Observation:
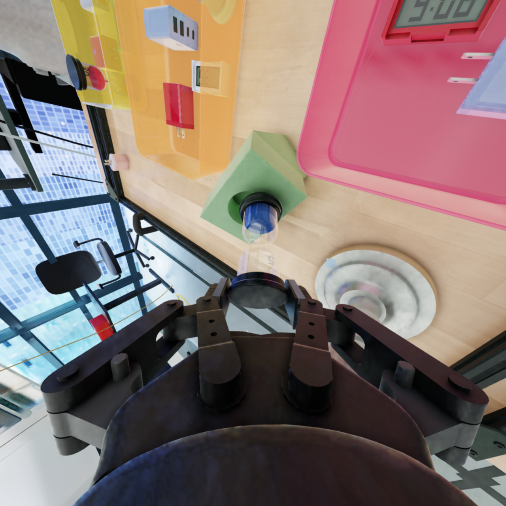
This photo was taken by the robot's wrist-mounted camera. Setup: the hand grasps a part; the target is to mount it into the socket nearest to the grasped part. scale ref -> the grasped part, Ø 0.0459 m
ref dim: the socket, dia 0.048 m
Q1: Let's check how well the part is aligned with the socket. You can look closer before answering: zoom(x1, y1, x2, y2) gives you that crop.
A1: zoom(140, 150, 320, 330)
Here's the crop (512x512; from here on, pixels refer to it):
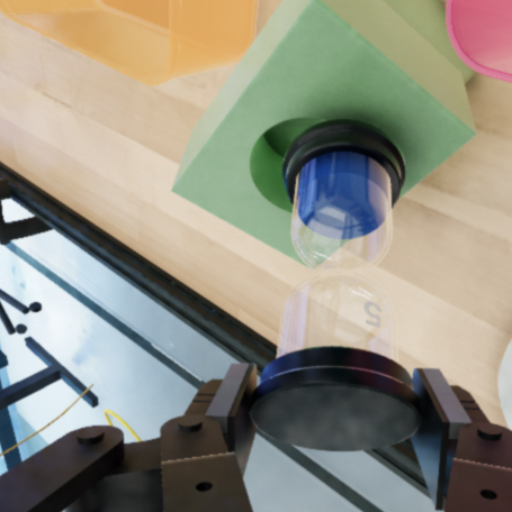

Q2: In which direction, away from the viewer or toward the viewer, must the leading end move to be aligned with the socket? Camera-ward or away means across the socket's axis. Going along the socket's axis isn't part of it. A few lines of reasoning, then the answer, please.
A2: Leading end at (343, 169), socket at (309, 170)
Gap along the axis ≈ 8.5 mm
Pushed straight in, it lands at (344, 155)
Its miss has a component of 17.2 px toward the viewer
Scale that way ≈ 2.09 px/mm
Offset = 17.2 / 2.09 = 8.2 mm
Answer: away

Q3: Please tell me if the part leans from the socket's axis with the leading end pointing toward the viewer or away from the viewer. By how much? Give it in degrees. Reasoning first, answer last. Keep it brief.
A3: If it were straight, the part would be seen about 37° from end-on
It's seen about 40° from end-on
Its tail end leans 40 - 37 = 3° away from the viewer, so its leading end points toward the viewer
Answer: toward, 3°

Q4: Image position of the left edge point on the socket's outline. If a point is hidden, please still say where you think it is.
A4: (249, 167)

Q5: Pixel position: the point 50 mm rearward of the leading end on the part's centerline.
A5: (340, 271)

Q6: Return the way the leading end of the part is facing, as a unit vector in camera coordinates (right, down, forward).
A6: [0.05, -0.81, 0.59]
